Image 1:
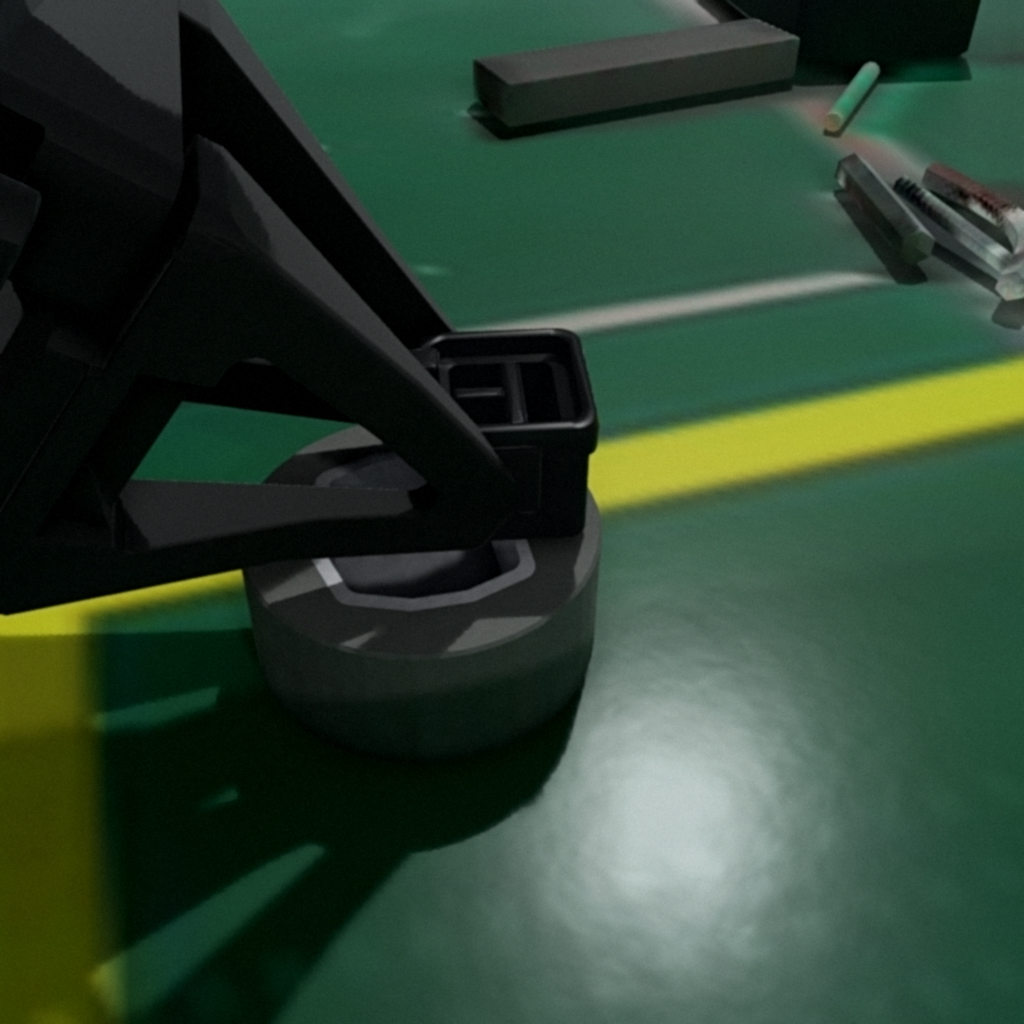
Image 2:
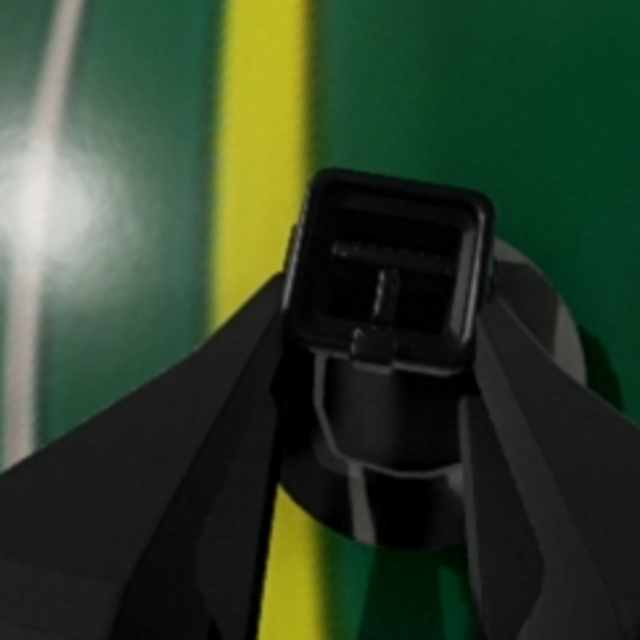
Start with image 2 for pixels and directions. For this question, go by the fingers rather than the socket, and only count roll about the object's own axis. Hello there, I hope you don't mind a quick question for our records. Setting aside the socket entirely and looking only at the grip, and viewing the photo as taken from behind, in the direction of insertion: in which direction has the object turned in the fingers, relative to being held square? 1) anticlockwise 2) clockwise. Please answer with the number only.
2

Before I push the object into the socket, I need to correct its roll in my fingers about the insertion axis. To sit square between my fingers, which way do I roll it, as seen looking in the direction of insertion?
Counterclockwise

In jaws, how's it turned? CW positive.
+7.6°

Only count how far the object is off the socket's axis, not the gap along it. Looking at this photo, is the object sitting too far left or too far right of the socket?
It's sitting too far left.

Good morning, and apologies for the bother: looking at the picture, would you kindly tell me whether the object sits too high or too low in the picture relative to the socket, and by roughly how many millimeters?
Too high, by 16 mm
